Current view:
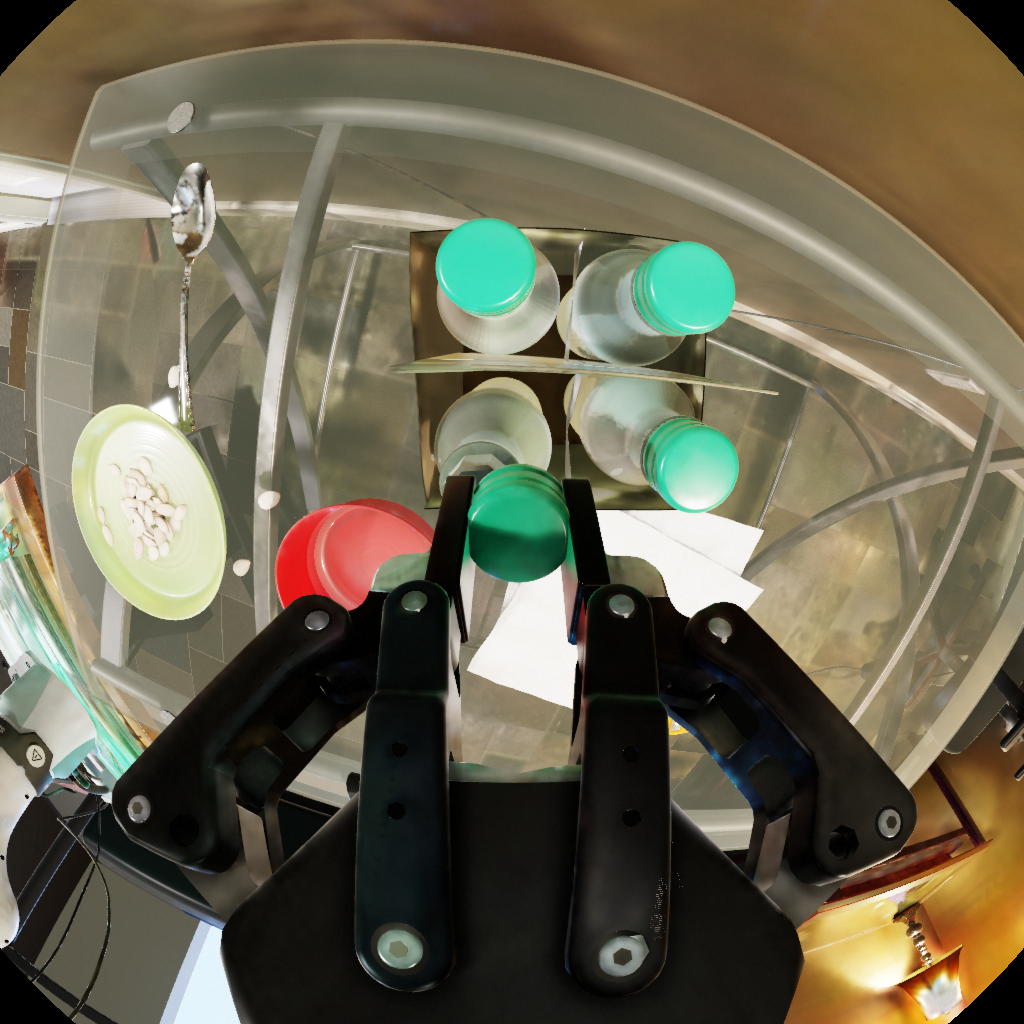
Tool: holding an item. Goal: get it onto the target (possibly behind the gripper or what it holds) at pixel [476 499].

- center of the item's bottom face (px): [519, 509]
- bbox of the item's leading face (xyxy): [470, 463, 568, 552]
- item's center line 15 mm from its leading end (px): [518, 535]
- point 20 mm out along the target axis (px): [469, 526]
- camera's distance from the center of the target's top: 12.7 cm
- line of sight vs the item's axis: 24°
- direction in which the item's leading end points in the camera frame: [0.03, -0.40, 0.91]
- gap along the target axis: 7.0 mm
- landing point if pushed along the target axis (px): [519, 501]
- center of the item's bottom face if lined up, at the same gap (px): [474, 508]
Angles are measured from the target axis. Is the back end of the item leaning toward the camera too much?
No
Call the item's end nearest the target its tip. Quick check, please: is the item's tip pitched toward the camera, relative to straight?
Yes
